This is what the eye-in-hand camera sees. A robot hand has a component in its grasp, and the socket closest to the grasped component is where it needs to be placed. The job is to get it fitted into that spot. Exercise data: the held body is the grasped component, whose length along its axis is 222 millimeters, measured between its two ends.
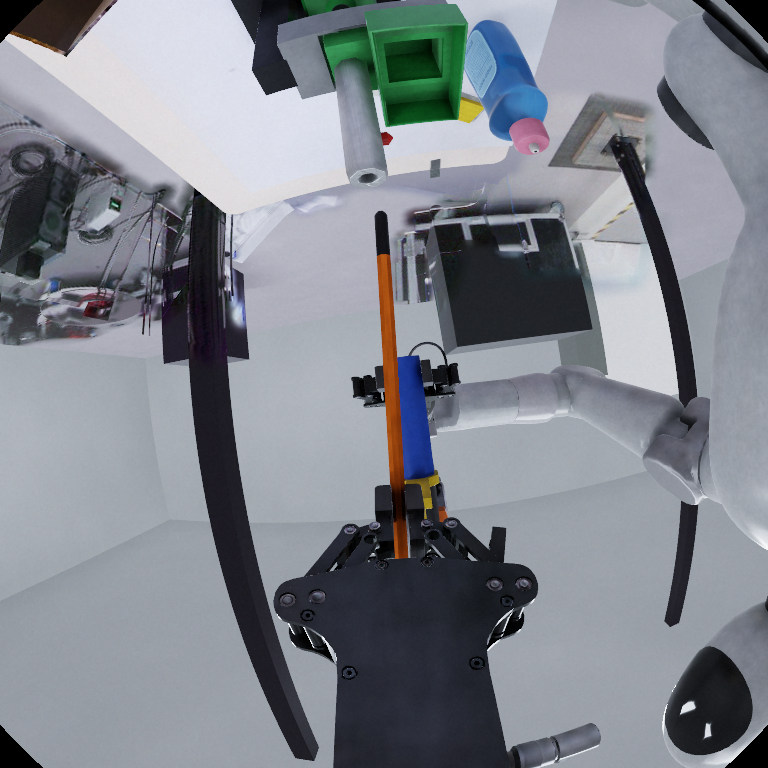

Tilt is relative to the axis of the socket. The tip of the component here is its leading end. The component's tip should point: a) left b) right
a

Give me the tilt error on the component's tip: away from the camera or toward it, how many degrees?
Away from the camera, 3°

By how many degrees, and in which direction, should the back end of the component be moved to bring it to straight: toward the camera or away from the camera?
3°, away from the camera

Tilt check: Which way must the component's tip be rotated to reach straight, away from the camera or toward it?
The tip must be rotated 3° toward the camera.

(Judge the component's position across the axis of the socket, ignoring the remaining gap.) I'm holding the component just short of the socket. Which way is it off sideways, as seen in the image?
Right.

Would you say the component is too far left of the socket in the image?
No

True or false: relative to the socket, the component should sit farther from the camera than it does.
True

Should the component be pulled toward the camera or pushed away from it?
pushed

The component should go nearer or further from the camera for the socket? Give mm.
Further, 5.8 mm.
